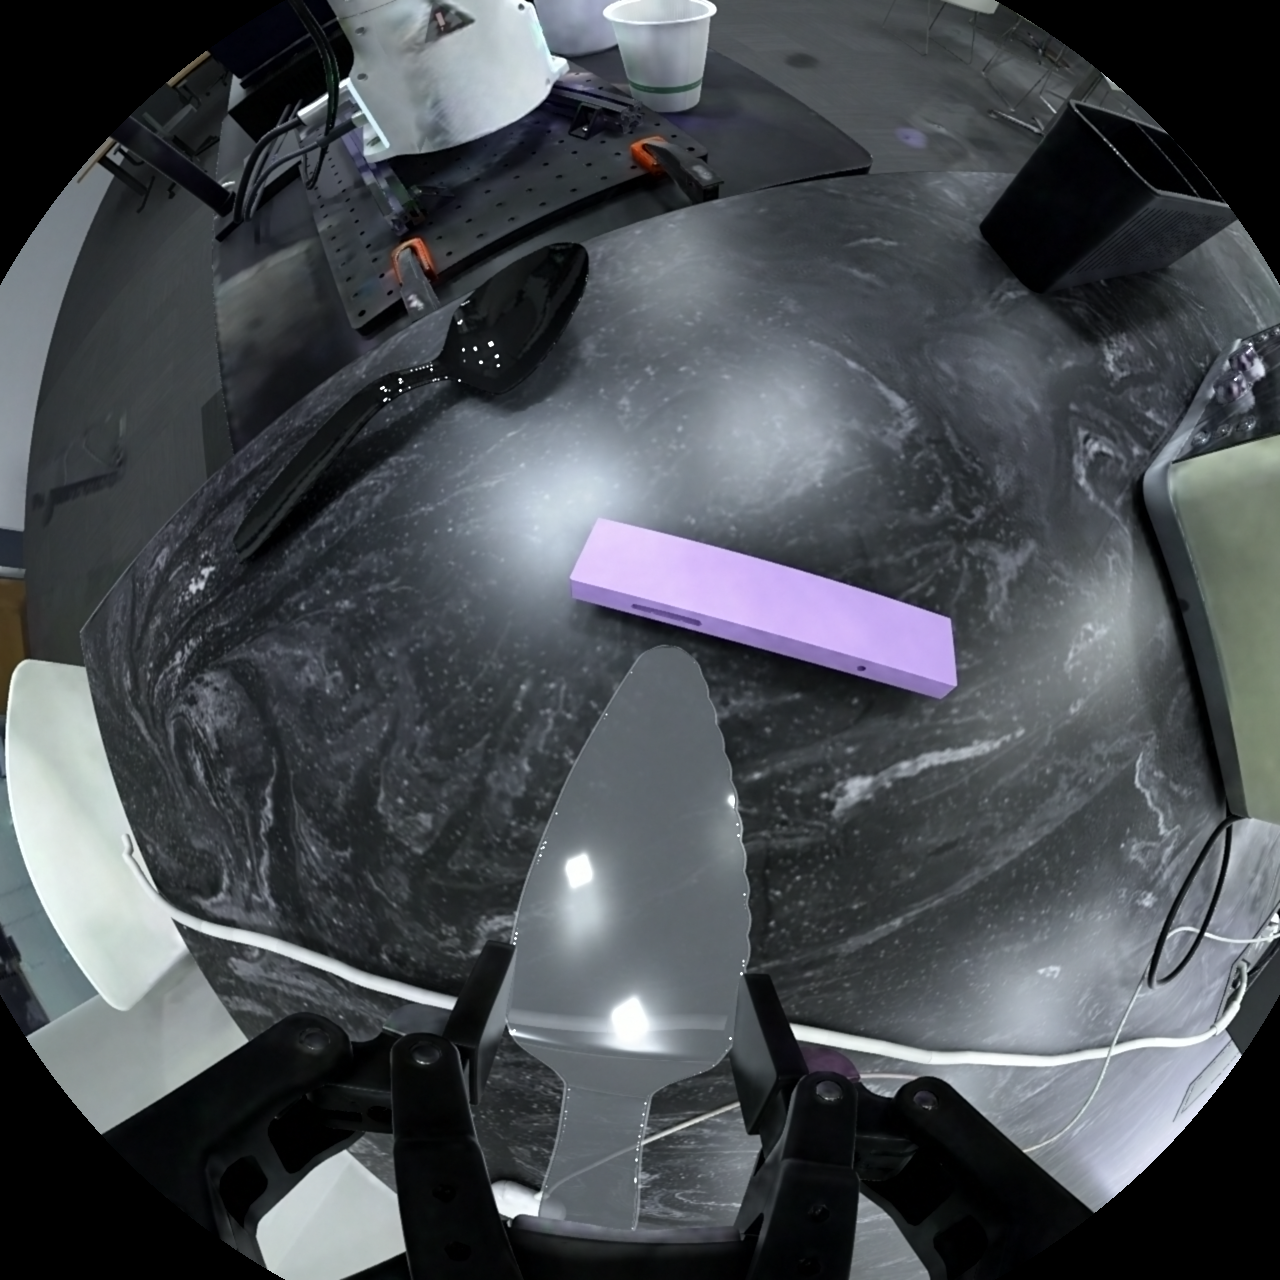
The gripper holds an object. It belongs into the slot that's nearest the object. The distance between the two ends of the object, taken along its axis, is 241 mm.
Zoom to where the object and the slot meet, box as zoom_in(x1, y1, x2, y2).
zoom_in(570, 540, 940, 910)
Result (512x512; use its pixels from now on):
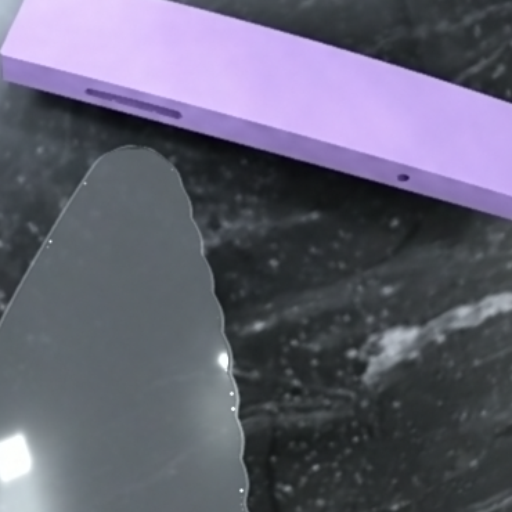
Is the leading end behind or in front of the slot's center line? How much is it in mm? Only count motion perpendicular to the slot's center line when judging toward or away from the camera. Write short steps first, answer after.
Leading end at (140, 145), slot at (133, 103)
Gap along the axis ≈ 8.9 mm
Pushed straight in, it lands at (148, 115)
Its miss has a component of 7.1 px away from the viewer
Scale that way ≈ 2.45 px/mm
Offset = 7.1 / 2.45 = 2.9 mm
Final answer: Behind, 2.9 mm
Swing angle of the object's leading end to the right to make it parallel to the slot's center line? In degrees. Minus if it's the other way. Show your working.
Leading end at (140, 145)
50 mm back along its center line: (113, 354)
If it were straight, that would be at (80, 347)
The difference has a component of 33.2 px to the right
At about 5.01 px/mm, that's 33.2 / 5.01 = 6.6 mm
Its tail end leans asin(6.6 / 50) = 8° that way, so its leading end points to the left
Final answer: 8
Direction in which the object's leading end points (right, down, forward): [0.13, -0.83, 0.55]
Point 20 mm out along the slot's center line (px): (111, 173)
